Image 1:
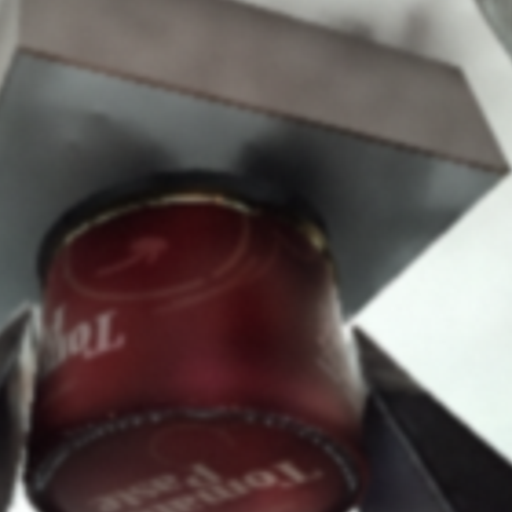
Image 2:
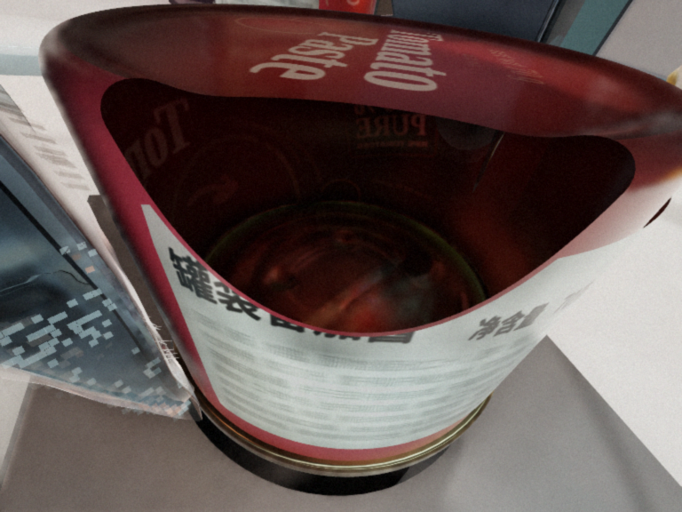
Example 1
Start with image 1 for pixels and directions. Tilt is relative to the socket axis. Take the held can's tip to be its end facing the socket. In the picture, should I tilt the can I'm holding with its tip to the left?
Yes
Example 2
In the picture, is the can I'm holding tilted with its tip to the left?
No
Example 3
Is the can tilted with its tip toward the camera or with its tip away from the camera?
It's tilted 6° with its tip away from the camera.
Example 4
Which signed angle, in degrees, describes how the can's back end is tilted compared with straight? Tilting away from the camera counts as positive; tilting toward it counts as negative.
-6°
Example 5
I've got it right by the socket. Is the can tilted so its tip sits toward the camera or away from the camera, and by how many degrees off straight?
Tip away from the camera, 6°
